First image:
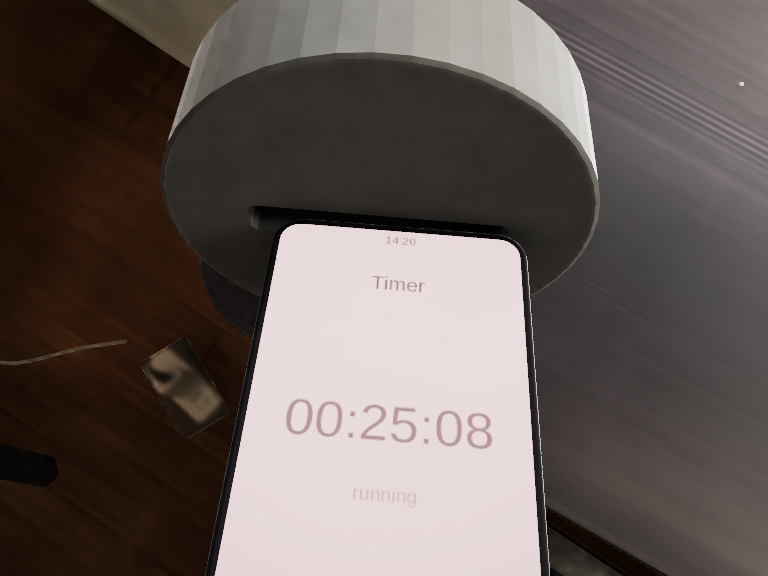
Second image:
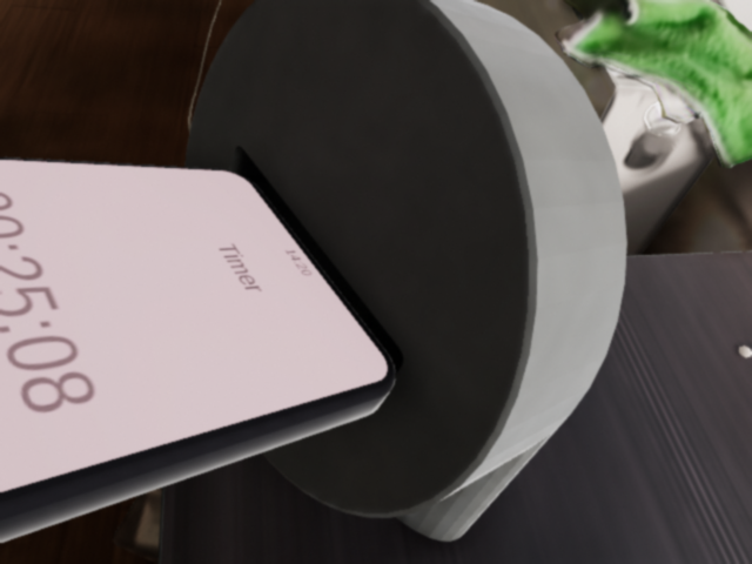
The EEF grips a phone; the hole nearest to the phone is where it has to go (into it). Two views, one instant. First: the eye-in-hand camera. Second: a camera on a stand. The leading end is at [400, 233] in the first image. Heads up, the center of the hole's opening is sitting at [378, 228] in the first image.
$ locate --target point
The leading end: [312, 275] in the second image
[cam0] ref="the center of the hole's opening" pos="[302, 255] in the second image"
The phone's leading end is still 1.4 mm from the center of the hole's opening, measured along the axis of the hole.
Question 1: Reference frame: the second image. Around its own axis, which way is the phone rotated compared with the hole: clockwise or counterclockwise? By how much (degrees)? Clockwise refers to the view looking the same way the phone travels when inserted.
Counterclockwise, 1°

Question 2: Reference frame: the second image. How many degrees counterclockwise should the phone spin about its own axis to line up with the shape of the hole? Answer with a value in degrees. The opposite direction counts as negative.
-1

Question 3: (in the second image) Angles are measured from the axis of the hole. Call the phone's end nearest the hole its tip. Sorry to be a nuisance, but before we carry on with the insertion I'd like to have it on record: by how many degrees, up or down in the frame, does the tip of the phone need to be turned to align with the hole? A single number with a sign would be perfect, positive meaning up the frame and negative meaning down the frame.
+2°

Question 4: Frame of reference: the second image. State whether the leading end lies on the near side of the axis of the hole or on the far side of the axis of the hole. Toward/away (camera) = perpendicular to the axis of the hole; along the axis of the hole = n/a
Near side

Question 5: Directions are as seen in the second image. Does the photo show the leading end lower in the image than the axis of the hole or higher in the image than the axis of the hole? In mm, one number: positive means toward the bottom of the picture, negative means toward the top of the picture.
5.1

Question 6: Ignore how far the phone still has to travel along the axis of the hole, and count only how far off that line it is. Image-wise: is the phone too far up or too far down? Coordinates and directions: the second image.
Too far down

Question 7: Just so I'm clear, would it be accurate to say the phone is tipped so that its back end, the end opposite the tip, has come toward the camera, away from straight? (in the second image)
Yes

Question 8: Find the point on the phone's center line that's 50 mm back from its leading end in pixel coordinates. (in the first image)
[391, 383]

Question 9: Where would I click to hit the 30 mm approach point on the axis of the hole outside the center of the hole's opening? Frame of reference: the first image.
[371, 314]

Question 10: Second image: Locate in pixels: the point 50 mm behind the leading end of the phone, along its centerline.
[94, 297]

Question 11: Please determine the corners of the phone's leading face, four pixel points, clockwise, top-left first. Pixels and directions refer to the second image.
[253, 176], [403, 367], [383, 395], [242, 204]

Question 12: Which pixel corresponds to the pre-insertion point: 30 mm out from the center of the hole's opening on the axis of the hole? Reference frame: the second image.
[188, 269]

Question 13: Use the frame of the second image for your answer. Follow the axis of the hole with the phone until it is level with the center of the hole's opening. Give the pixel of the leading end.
[317, 274]

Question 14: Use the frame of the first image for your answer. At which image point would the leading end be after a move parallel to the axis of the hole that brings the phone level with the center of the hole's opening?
[400, 230]
